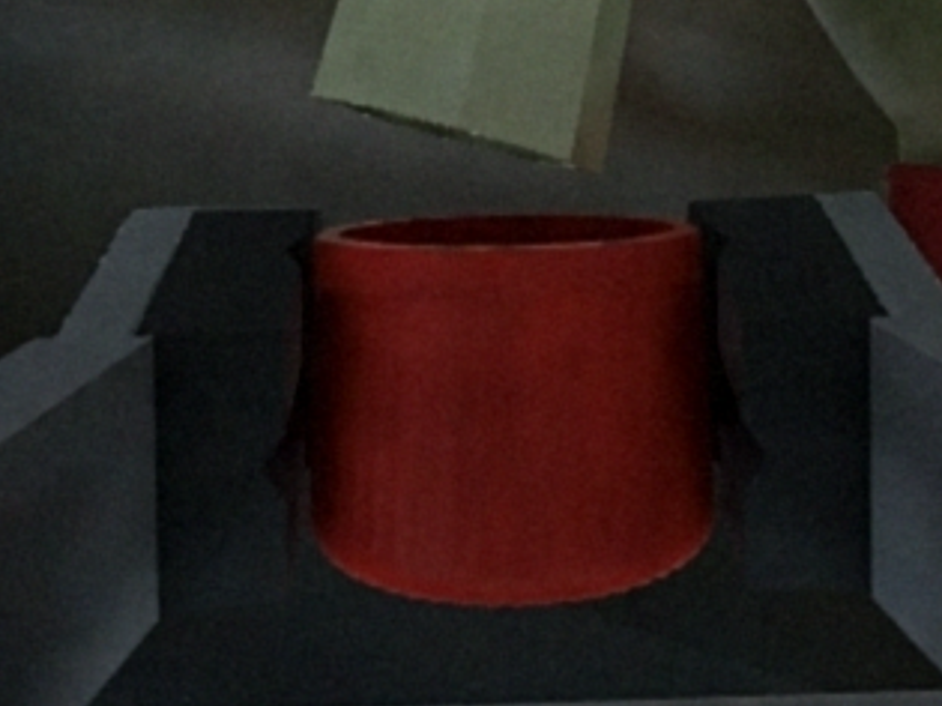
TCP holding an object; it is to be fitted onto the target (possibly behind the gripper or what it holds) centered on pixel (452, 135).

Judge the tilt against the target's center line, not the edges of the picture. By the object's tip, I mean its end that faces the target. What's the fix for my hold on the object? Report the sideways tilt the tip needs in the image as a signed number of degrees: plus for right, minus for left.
15°
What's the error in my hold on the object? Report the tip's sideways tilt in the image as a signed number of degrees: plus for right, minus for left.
-15°
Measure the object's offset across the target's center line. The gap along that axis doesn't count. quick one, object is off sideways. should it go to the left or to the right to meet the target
to the left
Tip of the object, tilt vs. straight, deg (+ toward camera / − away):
3°
